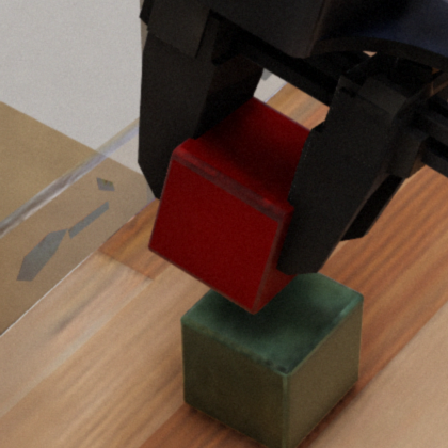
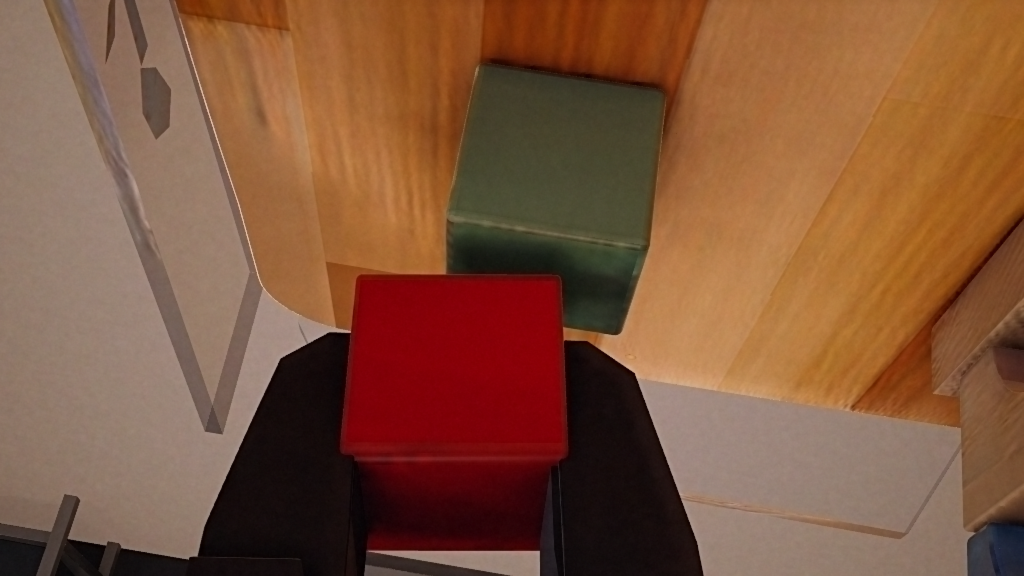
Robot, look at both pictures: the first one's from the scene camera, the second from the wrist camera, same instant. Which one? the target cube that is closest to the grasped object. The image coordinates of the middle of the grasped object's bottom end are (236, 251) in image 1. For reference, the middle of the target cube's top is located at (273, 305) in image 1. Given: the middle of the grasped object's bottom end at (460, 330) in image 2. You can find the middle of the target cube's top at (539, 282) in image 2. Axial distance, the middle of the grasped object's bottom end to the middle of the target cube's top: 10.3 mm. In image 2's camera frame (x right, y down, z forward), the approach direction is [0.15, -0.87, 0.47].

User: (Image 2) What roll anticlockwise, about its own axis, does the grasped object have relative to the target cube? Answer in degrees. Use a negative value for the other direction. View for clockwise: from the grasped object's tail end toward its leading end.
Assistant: 2.3

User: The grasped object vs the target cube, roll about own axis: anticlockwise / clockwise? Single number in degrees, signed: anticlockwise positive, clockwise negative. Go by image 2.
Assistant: 2.3

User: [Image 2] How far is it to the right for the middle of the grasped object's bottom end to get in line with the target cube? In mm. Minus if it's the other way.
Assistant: 10

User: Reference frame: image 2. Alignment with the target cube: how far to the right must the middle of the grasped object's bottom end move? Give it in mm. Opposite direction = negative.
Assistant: 10

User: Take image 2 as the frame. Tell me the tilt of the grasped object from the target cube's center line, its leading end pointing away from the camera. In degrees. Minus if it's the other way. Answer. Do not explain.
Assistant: 9.1

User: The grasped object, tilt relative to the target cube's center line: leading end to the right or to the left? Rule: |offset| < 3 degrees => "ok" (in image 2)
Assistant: Left

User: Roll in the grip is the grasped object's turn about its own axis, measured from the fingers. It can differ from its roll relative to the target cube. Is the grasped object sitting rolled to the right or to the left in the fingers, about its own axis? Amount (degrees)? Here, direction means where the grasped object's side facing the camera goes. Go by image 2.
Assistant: Left, 1.4 degrees
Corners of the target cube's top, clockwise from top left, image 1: (177, 317), (258, 238), (367, 293), (288, 375)
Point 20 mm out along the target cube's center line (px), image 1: (274, 240)
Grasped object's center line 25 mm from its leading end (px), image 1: (261, 166)
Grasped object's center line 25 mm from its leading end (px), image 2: (457, 483)
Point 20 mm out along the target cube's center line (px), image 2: (519, 402)
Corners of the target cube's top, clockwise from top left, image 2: (442, 215), (651, 247), (622, 340), (443, 311)
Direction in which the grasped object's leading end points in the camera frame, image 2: [-0.01, -0.81, 0.59]
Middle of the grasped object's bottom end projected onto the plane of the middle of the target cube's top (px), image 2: (472, 270)
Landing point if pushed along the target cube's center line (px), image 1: (236, 284)

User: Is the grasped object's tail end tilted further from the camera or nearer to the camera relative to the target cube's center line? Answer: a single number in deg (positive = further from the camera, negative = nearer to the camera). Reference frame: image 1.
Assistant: 2.2
